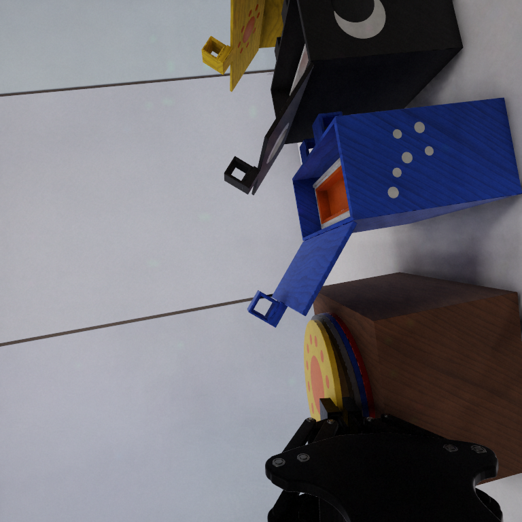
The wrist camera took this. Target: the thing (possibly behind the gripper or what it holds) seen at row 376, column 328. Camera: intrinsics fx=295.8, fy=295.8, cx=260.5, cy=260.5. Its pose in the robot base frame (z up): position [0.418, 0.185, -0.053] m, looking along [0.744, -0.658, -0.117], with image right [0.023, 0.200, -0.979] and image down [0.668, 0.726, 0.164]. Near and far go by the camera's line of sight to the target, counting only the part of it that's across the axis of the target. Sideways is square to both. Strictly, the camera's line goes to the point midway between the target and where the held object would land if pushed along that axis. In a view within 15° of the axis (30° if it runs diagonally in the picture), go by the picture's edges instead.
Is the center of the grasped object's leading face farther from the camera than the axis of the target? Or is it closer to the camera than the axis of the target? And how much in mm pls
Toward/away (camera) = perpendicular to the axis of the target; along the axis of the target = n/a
Hard to tell from this view: somewhere between 15.0 mm closer and 2.0 mm closer. A closer look or another angle would help.
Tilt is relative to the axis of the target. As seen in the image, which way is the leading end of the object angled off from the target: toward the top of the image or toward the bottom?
bottom
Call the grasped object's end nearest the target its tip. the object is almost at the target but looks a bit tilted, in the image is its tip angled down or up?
its tip is angled down.
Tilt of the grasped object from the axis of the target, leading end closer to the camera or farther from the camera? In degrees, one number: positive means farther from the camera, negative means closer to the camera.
0
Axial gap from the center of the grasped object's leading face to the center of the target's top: 7.5 mm
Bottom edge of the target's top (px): x=348, y=446
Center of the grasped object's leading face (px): x=322, y=384
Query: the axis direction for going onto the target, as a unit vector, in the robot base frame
[0.00, 0.00, -1.00]
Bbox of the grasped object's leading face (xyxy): [308, 319, 344, 459]
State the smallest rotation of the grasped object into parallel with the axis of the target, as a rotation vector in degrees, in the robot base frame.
[-7, 2, 0]
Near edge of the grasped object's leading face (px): x=340, y=380
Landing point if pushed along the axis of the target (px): x=332, y=381
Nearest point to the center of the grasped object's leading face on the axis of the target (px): x=319, y=378
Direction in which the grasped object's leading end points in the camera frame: [1.00, -0.04, 0.06]
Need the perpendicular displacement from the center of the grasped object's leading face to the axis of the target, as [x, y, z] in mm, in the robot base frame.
[3.4, -5.6, 0.0]
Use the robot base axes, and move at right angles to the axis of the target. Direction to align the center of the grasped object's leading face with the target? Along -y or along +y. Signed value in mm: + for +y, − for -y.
-5.6
